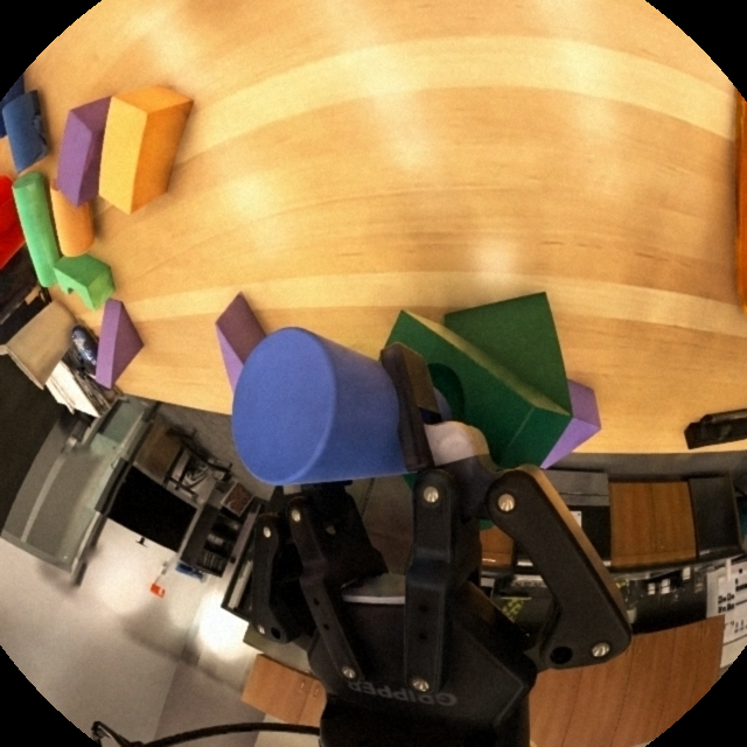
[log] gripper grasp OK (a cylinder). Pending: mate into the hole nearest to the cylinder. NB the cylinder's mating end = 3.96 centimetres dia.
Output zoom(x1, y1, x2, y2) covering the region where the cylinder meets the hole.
zoom(190, 260, 540, 610)
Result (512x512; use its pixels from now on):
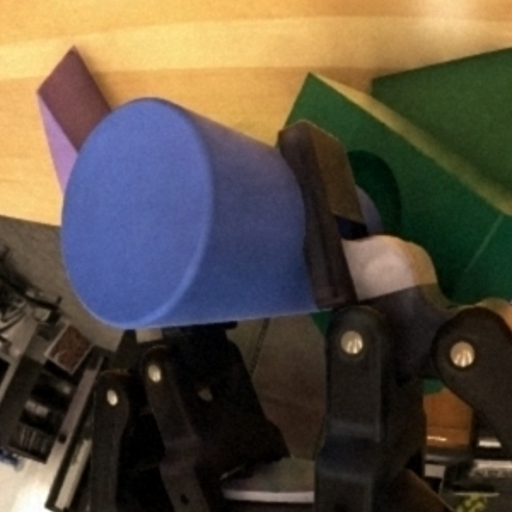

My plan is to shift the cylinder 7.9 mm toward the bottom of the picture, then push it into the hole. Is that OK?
No. That move goes the wrong way. Tilt the cylinder's tail end 25 degrees further from the camera, pivoting on its leading end. Shift the cylinder 7.9 mm toward the top of the picture. Then push it straight in.

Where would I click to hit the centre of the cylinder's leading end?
(322, 242)

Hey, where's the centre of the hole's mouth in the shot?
(348, 220)

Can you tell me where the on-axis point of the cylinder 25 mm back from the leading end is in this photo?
(278, 234)

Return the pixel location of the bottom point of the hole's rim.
(335, 291)

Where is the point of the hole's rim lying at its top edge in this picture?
(359, 149)

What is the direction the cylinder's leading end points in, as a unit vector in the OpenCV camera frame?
[0.54, 0.22, 0.81]

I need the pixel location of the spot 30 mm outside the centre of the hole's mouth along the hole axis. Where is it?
(265, 204)

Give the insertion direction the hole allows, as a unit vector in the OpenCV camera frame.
[0.84, 0.21, 0.50]

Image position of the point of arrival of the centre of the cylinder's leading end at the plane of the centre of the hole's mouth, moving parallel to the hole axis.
(344, 245)
